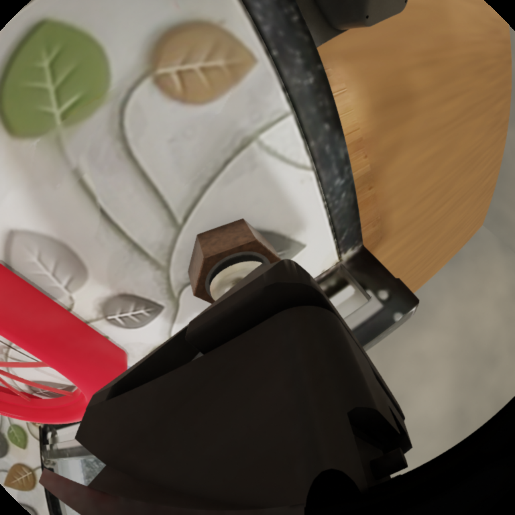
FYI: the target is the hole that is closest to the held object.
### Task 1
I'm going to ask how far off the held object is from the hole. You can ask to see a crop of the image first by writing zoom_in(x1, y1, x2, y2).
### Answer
zoom_in(200, 220, 310, 330)
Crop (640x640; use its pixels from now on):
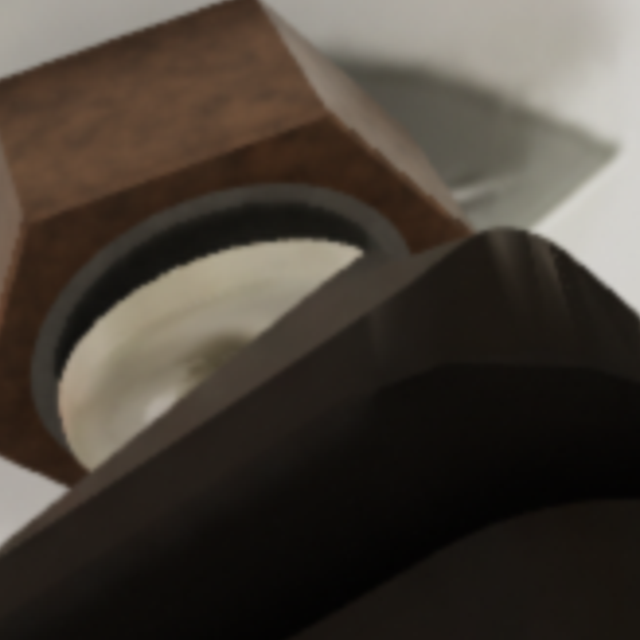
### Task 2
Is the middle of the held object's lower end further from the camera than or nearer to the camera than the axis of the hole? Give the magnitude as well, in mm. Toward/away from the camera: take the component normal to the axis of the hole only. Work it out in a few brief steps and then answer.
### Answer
Leading end at [234, 355], hole at [230, 345]
Gap along the axis ≈ 4.3 mm
Pushed straight in, it lands at [218, 320]
Its miss has a component of 28.0 px nearer to the camera
Scale that way ≈ 7.87 px/mm
Offset = 28.0 / 7.87 = 3.6 mm
=> nearer, 3.6 mm
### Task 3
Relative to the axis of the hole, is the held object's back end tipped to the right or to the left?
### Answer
left
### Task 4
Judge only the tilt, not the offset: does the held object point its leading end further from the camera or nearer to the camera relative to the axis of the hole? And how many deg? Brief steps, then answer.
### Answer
If it were straight, the held object would be seen about 49° from end-on
It's seen about 57° from end-on
Its back end leans 57 - 49 = 8° further from the camera, so its leading end points nearer to the camera
=> nearer, 8°
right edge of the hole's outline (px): [394, 271]
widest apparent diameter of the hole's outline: 362 px
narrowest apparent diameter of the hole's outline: 239 px
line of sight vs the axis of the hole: 49°
